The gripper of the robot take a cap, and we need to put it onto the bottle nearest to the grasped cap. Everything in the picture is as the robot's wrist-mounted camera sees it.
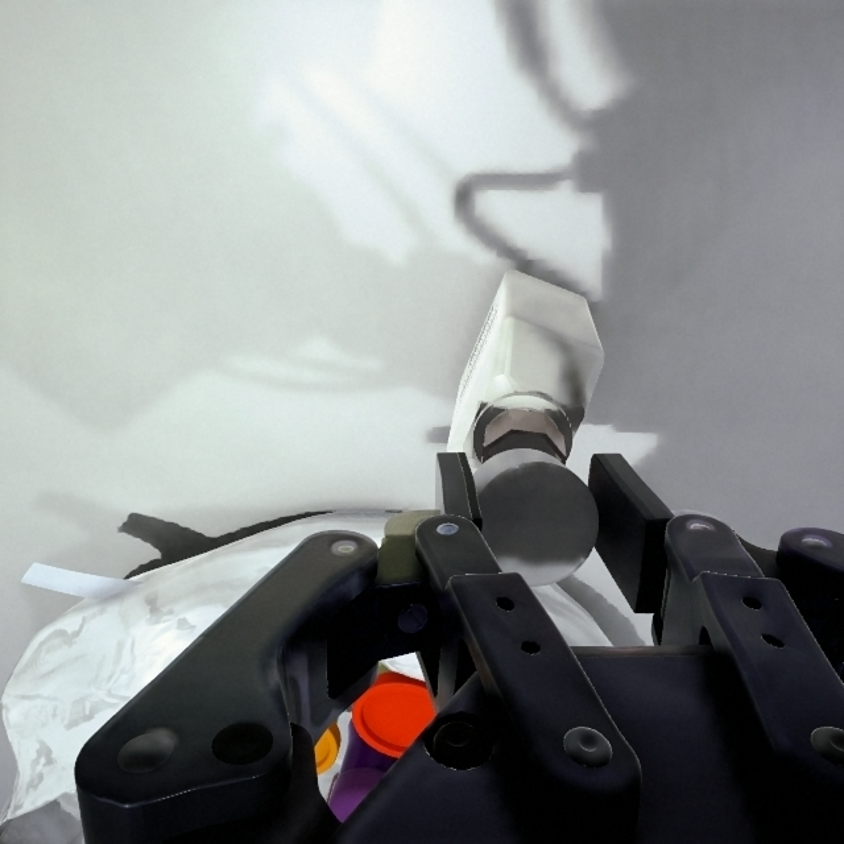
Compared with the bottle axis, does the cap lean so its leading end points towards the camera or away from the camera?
Away
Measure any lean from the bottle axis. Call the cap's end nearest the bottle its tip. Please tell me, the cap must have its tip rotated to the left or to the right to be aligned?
To the right.
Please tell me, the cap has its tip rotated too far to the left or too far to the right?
Too far to the left.
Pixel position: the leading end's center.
(521, 506)
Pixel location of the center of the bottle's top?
(522, 468)
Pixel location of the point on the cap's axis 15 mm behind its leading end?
(533, 522)
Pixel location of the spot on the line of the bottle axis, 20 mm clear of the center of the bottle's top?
(523, 506)
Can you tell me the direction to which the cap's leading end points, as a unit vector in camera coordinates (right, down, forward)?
[-0.04, -0.12, 0.99]
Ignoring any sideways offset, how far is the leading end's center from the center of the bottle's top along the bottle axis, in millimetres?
20.6 mm
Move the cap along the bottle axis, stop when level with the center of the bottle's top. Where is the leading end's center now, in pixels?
(521, 467)
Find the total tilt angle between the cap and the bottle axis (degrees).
21.1°
